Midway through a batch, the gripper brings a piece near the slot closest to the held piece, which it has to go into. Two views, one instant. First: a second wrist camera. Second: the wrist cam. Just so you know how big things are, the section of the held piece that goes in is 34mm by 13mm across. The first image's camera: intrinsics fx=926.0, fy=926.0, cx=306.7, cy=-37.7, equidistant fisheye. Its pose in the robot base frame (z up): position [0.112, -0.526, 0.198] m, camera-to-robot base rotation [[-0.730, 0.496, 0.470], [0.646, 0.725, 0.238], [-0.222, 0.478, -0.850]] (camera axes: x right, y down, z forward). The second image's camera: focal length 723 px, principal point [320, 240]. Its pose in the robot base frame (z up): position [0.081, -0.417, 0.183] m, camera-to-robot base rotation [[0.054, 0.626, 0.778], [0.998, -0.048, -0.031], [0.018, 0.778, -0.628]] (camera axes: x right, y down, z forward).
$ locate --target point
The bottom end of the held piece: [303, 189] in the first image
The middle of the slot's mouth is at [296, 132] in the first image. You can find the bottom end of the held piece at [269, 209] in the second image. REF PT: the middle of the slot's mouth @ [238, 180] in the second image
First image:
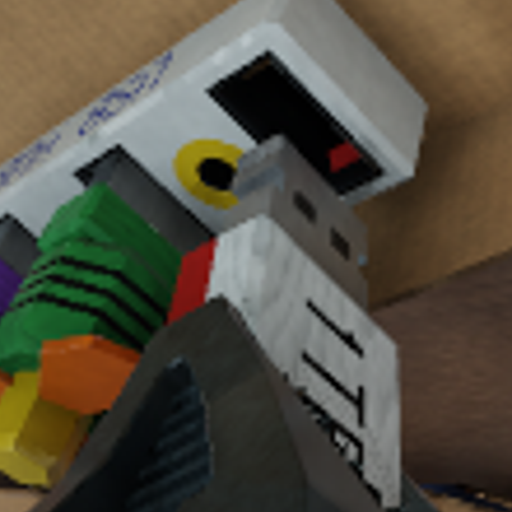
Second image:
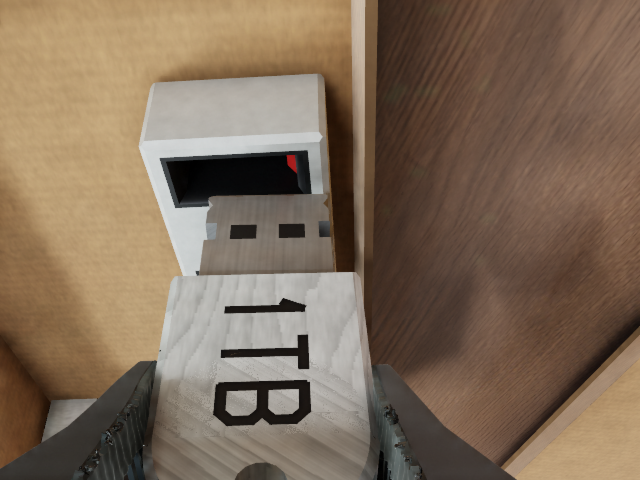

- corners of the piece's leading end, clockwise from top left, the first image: [238, 153], [281, 128], [366, 222], [324, 245]
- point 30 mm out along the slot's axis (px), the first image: [264, 219]
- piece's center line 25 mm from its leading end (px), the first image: [297, 259]
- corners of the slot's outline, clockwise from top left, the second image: [167, 162], [301, 155], [305, 197], [180, 203]
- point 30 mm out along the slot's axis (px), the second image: [232, 260]
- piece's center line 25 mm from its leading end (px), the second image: [268, 266]
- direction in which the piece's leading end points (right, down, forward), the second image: [-0.04, -0.64, 0.77]
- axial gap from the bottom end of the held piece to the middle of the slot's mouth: 9.9 mm
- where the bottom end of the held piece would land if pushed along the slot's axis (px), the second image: [270, 185]
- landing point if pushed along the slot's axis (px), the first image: [312, 162]
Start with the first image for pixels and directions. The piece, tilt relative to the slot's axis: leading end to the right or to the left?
left
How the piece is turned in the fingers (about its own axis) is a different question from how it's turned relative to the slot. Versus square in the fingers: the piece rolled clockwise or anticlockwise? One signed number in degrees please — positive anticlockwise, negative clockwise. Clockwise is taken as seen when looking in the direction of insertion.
+0.5
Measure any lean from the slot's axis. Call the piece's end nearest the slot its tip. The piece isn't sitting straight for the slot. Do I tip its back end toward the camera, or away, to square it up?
Away
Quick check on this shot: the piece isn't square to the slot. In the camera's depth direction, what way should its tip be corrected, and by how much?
Toward the camera, 8.3°
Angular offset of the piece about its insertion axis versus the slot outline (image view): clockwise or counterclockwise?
clockwise
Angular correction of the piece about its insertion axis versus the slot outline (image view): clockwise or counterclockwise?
counterclockwise
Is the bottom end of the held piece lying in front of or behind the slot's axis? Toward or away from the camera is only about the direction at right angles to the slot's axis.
behind
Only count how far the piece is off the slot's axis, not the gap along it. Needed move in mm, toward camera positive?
7.5 mm
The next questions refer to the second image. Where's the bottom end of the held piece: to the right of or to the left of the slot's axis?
right
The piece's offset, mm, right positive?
9.6 mm
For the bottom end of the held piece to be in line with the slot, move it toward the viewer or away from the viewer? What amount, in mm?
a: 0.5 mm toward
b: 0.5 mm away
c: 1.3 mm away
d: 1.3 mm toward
d
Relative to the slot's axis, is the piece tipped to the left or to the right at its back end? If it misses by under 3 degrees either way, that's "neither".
neither
